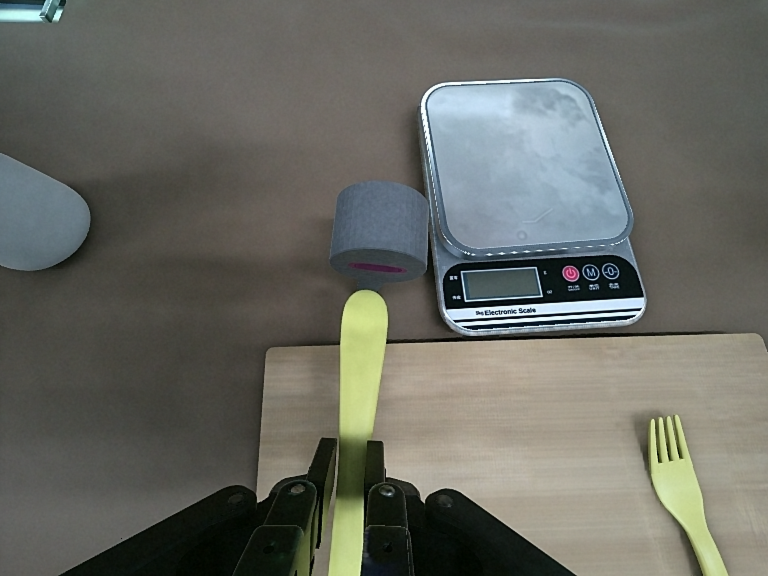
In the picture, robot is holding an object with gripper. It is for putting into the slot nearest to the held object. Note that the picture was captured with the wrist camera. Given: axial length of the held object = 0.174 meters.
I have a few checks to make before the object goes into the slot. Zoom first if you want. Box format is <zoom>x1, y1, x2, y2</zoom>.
<zoom>270, 230, 510, 470</zoom>
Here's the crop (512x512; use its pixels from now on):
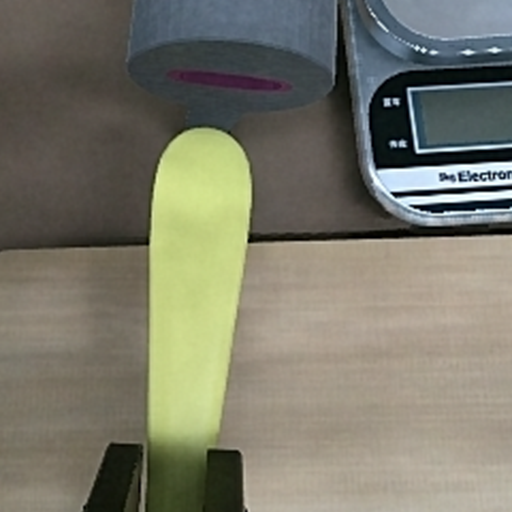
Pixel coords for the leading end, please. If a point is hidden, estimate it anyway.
[208, 128]
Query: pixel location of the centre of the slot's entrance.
[230, 81]
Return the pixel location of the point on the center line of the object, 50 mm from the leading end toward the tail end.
[189, 341]
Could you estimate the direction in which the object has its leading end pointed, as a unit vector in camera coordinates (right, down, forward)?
[0.07, -0.95, 0.30]
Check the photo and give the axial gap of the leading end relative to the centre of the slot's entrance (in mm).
12.1 mm
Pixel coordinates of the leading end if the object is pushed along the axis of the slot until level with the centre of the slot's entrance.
[212, 82]
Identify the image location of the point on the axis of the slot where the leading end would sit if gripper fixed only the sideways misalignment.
[226, 128]
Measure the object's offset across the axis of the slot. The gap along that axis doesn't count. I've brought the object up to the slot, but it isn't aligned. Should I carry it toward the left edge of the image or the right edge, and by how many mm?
The right edge, 4.4 mm
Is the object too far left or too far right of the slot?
left
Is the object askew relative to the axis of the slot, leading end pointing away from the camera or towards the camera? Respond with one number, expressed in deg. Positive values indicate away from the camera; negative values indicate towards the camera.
1
